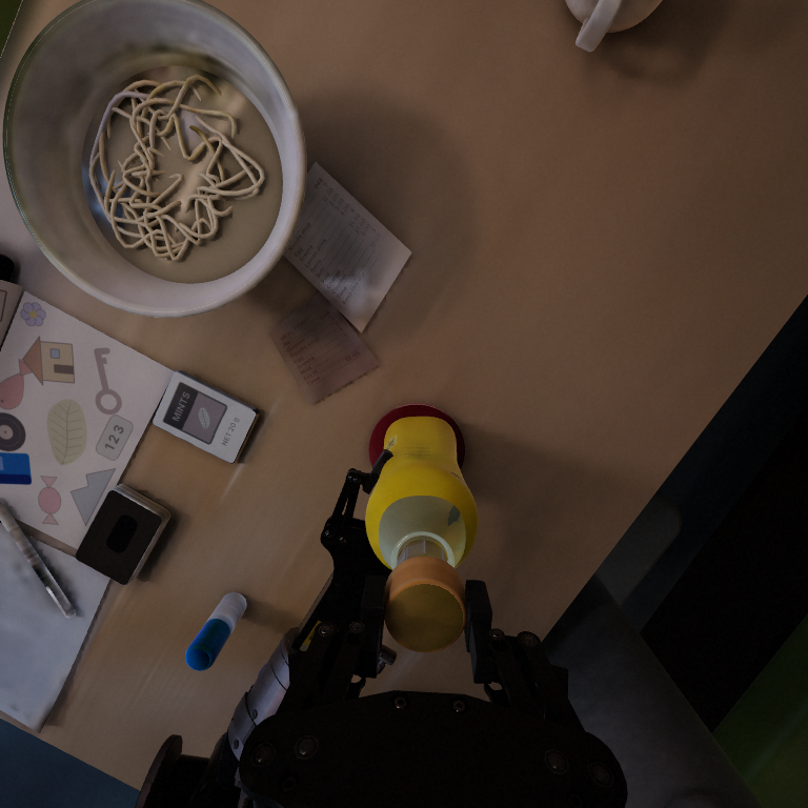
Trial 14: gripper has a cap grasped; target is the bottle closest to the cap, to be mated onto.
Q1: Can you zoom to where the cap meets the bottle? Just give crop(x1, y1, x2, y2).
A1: crop(350, 500, 540, 690)
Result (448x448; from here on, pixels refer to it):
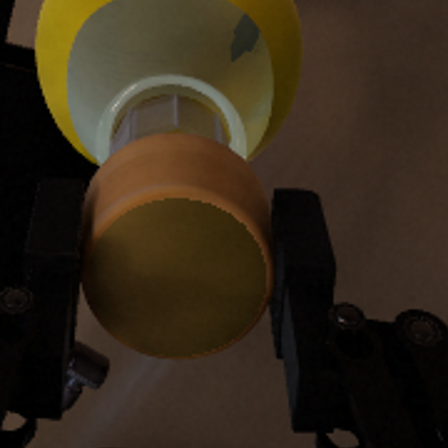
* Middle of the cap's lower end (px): (175, 215)
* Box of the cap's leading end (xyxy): [82, 130, 269, 297]
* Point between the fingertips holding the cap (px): (176, 240)
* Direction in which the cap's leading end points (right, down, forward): [0.03, -0.19, 0.98]
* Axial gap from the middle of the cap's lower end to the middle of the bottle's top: 31 mm
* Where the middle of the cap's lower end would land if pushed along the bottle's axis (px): (172, 123)
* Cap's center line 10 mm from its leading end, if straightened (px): (177, 252)

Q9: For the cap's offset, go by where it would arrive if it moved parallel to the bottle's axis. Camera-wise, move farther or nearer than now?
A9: Farther

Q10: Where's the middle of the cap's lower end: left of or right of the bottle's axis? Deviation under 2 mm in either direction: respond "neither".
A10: neither

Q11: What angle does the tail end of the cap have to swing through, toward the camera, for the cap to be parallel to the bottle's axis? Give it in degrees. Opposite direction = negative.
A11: 0.8

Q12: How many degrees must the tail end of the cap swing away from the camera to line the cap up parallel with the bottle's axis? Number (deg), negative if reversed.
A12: -0.8
